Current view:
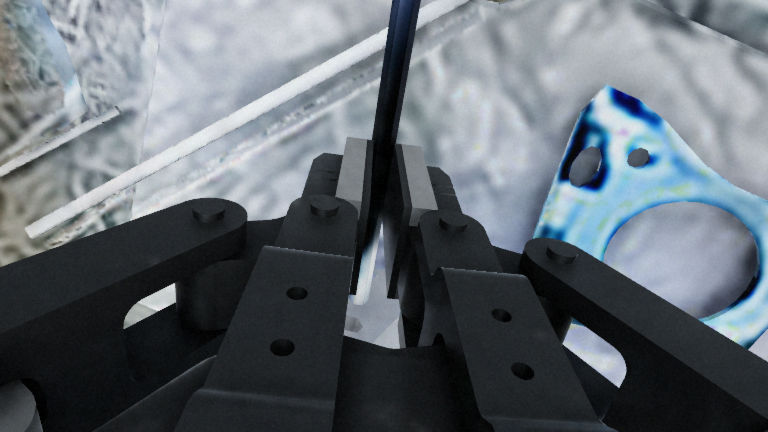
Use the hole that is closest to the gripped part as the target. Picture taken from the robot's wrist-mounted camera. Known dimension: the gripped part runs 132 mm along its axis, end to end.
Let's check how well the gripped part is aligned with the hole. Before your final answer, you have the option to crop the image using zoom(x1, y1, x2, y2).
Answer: zoom(290, 210, 440, 360)
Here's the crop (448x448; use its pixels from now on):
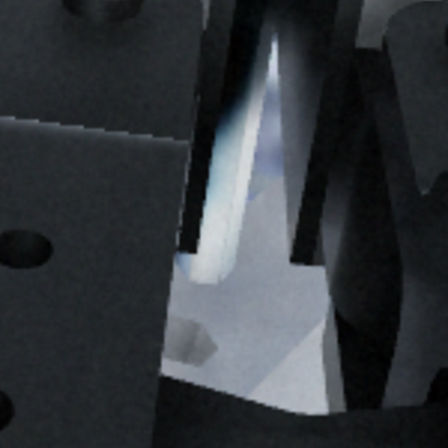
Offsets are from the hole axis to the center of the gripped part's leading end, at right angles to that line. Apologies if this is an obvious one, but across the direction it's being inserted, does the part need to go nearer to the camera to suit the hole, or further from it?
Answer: nearer
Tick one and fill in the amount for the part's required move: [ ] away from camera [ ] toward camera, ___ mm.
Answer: Toward camera, 5.2 mm
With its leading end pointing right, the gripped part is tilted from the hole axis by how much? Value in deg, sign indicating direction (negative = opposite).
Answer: 8.6
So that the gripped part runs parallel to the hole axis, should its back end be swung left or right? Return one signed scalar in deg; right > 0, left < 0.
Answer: 8.6
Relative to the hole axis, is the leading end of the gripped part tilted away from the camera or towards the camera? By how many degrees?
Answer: away, 4.9 deg
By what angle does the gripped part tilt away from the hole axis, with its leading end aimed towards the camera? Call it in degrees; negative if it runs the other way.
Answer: -4.9
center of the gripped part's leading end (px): [204, 265]
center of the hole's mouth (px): [182, 340]
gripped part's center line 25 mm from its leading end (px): [236, 66]
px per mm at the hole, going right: 10.0
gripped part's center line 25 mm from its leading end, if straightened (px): [279, 66]
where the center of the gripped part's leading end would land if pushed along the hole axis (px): [189, 305]
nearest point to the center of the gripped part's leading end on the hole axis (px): [198, 298]
